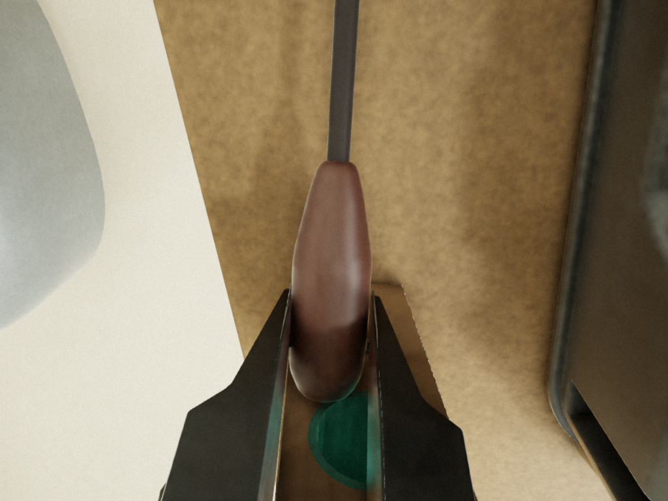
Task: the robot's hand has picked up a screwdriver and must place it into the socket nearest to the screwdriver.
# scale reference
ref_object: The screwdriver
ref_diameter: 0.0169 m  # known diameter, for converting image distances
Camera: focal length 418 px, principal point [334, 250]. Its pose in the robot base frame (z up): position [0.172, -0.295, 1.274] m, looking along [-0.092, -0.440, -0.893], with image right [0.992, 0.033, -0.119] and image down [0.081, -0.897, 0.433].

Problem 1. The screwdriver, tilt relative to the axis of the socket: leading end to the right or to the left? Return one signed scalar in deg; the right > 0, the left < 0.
+1.7
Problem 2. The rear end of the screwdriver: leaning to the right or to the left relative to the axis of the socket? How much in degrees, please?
1.7 degrees left
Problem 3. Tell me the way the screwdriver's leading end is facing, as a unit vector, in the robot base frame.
[0.00, -0.98, 0.20]
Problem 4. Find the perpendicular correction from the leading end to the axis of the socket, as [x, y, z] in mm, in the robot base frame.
[10.5, -0.4, 8.9]
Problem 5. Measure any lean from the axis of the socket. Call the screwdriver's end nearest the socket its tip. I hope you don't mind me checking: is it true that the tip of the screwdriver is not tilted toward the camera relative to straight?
No
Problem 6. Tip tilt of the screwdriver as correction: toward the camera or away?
As correction, the tip should be tilted 11.5° away from the camera.
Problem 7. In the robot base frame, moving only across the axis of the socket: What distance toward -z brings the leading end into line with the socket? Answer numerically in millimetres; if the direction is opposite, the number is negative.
-8.9
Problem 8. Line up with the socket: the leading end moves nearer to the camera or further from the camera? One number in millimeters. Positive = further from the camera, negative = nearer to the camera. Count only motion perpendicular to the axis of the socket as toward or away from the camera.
-9.0
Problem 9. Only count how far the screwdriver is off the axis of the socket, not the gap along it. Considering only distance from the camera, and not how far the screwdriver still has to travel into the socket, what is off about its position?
It is too far from the camera
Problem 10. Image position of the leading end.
[325, 389]
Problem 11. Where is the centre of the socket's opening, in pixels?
[367, 434]
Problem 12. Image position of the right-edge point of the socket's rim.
[419, 442]
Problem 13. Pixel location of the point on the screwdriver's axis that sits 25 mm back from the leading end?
[330, 287]
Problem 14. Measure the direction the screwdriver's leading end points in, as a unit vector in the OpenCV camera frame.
[-0.06, 0.97, 0.25]
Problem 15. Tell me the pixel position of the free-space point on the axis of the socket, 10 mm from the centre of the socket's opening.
[372, 400]
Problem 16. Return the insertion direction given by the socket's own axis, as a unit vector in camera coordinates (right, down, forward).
[-0.07, 0.89, 0.44]
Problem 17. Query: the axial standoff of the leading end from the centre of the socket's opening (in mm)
2.2
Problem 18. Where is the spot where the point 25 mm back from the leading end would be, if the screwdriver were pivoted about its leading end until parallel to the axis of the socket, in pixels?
[331, 298]
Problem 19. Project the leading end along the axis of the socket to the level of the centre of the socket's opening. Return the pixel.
[324, 396]
